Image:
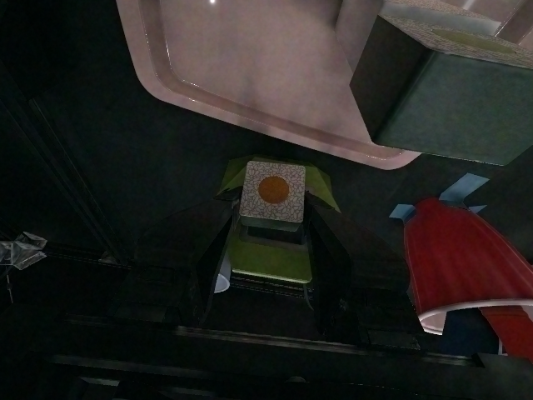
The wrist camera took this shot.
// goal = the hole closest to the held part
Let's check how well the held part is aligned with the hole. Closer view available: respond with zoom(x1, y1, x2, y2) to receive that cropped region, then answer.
zoom(210, 140, 350, 280)
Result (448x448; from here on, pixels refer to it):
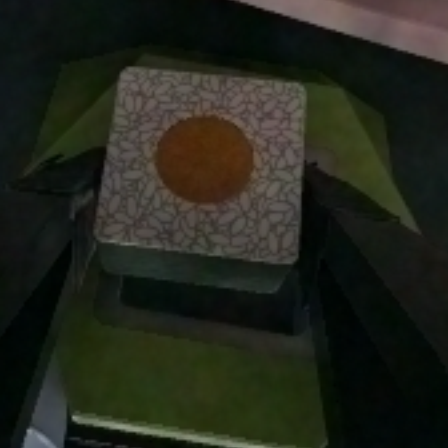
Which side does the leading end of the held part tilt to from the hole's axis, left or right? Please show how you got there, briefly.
Leading end at (198, 199)
20 mm back along its center line: (203, 160)
If it were straight, that would be at (210, 160)
The difference has a component of 6.3 px left
At about 5.32 px/mm, that's 6.3 / 5.32 = 1.2 mm
Its tail end leans asin(1.2 / 20) = 3° that way, so its leading end points right
Final answer: Right
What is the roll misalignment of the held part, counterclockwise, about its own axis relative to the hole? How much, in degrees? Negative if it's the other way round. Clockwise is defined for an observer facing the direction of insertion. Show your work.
Across its leading end, its midline runs from (113, 190) to (284, 209)
Matched to the hole, that would run from (114, 187) to (283, 212)
So it's rolled about 2° counterclockwise
Final answer: 2
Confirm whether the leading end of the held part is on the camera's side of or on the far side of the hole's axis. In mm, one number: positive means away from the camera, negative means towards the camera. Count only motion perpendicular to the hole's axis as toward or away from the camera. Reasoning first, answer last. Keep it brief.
Leading end at (198, 199), hole at (222, 231)
Gap along the axis ≈ 8.4 mm
Pushed straight in, it lands at (194, 213)
Its miss has a component of 6.7 px away from the camera
Scale that way ≈ 4.14 px/mm
Offset = 6.7 / 4.14 = 1.6 mm
Final answer: 1.6
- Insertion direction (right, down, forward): [-0.09, 0.38, 0.92]
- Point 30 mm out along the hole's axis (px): (245, 177)
